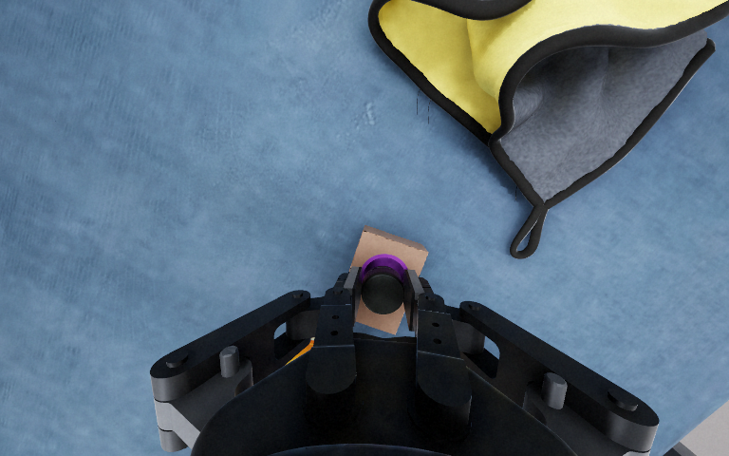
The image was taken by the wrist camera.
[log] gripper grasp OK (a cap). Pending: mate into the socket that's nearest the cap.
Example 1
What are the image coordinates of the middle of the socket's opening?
(384, 278)
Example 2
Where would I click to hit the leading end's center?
(382, 285)
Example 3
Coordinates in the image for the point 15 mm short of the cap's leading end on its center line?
(383, 293)
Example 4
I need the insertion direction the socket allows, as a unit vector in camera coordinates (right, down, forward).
[0.06, -0.17, 0.98]
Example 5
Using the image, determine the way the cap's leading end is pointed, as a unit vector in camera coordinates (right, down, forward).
[0.05, -0.11, 0.99]
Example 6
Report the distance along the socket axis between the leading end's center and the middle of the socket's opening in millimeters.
1.9 mm
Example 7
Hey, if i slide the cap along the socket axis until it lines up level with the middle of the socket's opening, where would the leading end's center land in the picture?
(382, 283)
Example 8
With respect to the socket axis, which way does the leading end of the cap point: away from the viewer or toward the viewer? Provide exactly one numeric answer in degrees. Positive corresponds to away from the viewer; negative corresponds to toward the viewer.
+3
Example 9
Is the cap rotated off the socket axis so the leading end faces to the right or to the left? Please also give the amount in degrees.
Left, 1 deg
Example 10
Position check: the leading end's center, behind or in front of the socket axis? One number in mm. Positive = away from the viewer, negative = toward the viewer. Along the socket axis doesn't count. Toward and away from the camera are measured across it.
+4.3
